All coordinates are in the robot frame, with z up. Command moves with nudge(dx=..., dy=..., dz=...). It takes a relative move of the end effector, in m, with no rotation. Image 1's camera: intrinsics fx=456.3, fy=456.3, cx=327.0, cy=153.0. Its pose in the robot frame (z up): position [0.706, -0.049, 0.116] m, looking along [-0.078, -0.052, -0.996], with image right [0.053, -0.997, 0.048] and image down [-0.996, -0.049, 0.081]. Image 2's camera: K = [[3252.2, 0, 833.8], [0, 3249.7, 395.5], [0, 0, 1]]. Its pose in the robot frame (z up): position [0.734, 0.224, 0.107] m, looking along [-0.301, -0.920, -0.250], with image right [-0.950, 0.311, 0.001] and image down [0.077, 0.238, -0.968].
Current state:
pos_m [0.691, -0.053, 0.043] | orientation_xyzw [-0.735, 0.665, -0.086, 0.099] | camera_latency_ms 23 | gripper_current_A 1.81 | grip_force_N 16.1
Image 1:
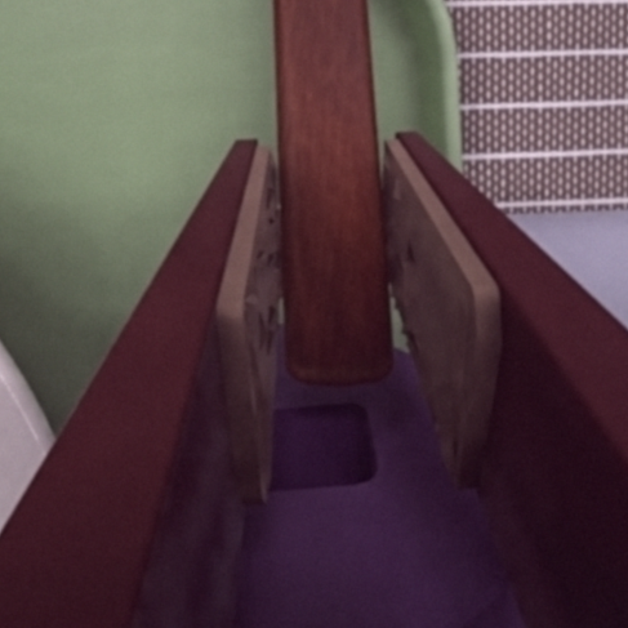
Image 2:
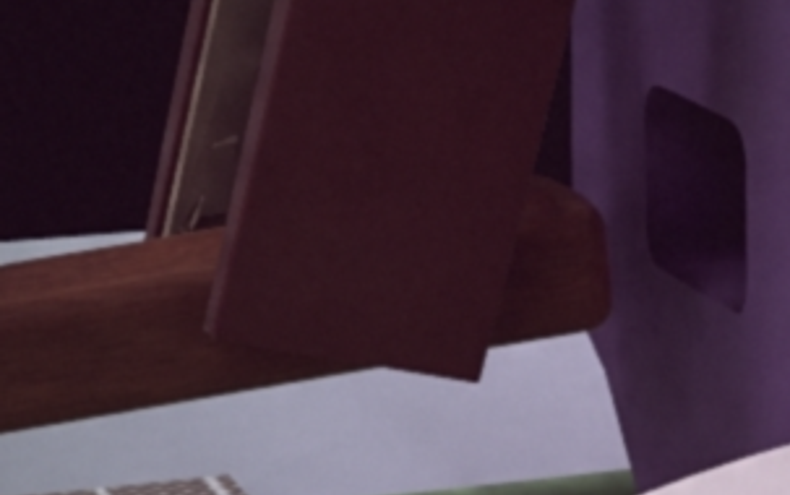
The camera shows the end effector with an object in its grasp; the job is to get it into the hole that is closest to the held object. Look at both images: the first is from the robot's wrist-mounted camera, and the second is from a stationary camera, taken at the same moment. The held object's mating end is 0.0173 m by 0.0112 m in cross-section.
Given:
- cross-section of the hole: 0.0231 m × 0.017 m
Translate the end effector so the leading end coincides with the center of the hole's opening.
nudge(dx=-0.007, dy=0.007, dz=0.005)
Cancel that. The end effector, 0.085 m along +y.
nudge(dx=0.000, dy=0.085, dz=0.000)
